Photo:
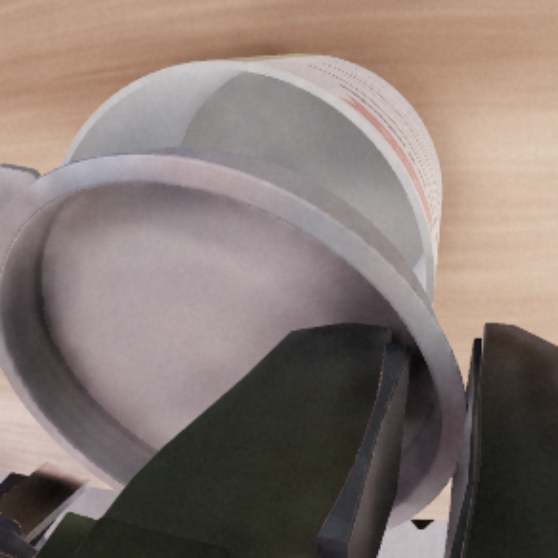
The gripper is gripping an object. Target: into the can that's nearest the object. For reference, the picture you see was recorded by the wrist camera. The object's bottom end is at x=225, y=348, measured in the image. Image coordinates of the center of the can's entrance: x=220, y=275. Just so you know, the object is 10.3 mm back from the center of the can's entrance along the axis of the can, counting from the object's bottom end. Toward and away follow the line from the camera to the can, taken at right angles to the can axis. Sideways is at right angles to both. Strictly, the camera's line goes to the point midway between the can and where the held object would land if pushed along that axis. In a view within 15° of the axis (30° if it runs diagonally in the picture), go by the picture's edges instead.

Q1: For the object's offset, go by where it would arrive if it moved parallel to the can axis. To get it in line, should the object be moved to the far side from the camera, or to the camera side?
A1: To the camera side, 3 mm.
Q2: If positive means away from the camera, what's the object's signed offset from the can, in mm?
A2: +3 mm
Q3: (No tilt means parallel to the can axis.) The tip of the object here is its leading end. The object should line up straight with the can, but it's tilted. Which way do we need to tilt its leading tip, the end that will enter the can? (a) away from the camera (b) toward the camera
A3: a
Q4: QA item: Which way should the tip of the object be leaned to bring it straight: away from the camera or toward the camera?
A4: The tip should be leaned 11° away from the camera.
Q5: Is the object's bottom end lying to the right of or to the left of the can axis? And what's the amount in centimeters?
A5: Right, 0.7 cm
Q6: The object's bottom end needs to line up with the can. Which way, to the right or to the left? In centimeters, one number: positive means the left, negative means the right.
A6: +0.7
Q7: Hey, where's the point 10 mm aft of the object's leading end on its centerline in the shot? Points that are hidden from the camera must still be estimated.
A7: x=199, y=399
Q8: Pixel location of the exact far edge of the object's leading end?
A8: x=143, y=434
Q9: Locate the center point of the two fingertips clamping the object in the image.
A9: x=433, y=411
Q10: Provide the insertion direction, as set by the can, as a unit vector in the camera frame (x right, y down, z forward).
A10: [0.18, -0.37, 0.91]
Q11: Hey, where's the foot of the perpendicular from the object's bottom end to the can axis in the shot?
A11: x=194, y=302
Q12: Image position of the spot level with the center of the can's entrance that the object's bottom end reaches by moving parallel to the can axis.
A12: x=248, y=317
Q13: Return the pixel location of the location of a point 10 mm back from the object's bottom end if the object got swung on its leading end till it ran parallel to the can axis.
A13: x=199, y=385
